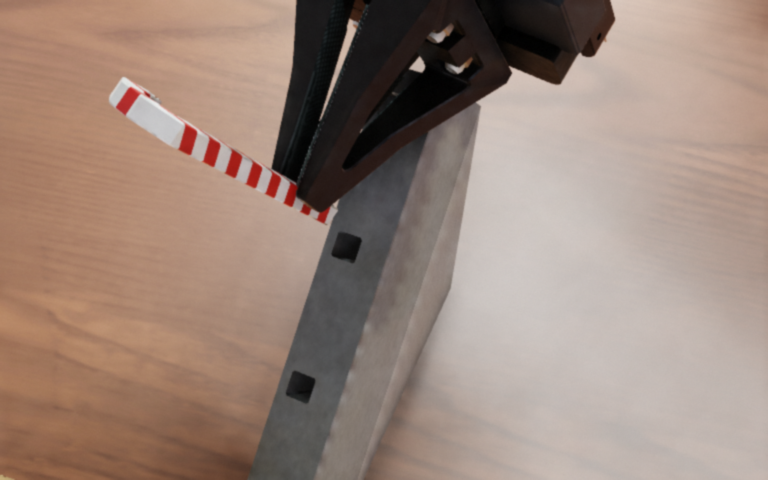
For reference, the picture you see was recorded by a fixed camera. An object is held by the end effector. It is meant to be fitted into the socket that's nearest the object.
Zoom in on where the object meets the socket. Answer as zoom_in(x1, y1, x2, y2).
zoom_in(250, 120, 410, 280)
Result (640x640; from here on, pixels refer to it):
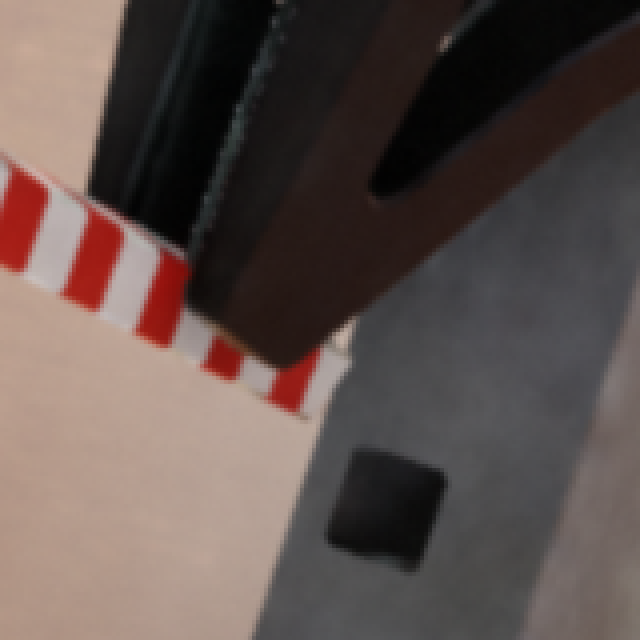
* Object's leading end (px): (306,370)
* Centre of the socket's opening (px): (386,508)
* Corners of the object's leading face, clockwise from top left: (301,316), (358,358), (311,425), (254,382)
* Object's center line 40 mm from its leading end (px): (64,241)
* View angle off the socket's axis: 23 deg
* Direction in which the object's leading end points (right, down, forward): [0.39, 0.21, 0.90]
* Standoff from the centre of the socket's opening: 24 mm
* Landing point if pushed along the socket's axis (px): (417,400)
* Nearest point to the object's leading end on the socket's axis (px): (273,485)
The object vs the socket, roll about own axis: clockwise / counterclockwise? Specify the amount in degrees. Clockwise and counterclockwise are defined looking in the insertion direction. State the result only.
Clockwise, 16 deg
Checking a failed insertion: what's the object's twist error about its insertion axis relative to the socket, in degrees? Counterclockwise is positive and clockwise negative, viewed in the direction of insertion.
-16°
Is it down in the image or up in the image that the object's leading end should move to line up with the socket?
Down
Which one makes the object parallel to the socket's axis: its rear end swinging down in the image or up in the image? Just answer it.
Down
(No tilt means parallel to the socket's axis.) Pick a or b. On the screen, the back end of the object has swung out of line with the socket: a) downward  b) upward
b
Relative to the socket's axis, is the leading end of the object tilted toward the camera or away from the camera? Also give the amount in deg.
Toward, 4 deg
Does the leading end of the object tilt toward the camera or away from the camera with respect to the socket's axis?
Toward
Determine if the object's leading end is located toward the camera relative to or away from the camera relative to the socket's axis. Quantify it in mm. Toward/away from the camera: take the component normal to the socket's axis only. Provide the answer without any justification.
Toward, 1 mm
